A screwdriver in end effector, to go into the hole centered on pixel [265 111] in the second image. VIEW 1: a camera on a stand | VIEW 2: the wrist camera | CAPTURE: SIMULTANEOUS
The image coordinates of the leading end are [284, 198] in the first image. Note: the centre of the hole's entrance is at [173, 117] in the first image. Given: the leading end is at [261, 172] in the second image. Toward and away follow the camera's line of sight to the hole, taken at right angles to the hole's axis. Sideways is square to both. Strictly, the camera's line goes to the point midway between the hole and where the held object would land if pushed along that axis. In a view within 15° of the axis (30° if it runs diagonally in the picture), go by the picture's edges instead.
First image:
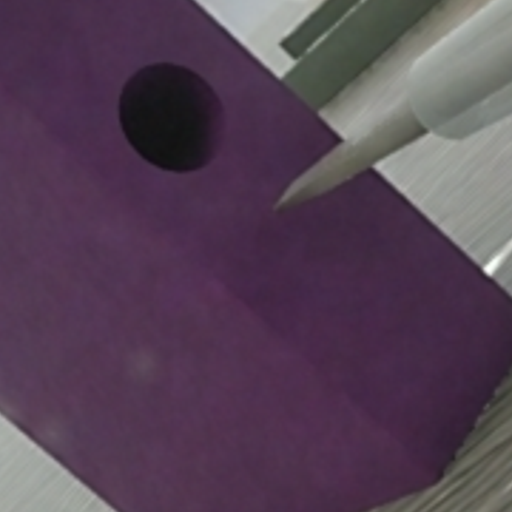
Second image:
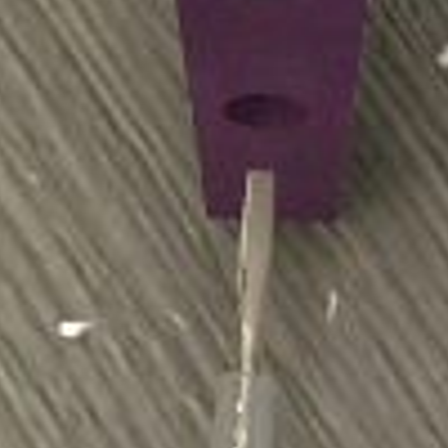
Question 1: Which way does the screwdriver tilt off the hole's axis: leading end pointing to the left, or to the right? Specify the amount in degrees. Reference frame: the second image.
right, 1 degree
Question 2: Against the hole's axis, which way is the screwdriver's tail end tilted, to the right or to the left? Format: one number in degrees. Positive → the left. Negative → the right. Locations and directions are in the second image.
1
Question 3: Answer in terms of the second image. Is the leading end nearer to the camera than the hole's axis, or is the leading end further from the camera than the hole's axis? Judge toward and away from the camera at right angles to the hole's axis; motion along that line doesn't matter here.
further
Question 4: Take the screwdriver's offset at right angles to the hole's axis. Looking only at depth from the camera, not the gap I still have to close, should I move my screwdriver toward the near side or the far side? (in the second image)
Toward the near side.
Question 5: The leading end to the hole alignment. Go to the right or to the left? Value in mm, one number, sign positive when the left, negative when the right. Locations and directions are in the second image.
0
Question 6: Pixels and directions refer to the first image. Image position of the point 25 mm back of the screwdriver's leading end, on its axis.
[461, 87]
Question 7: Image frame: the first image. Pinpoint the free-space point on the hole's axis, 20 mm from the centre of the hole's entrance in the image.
[295, 12]
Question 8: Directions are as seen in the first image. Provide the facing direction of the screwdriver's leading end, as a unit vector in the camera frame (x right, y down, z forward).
[-0.53, 0.26, 0.80]
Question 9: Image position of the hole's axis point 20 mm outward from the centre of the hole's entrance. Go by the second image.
[256, 300]
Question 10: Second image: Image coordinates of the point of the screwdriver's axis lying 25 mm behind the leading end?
[246, 395]
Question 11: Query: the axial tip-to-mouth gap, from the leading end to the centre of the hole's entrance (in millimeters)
3 mm
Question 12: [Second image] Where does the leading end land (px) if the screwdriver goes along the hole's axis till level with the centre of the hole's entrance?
[262, 149]
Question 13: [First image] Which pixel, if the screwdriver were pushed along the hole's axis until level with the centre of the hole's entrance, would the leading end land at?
[269, 209]
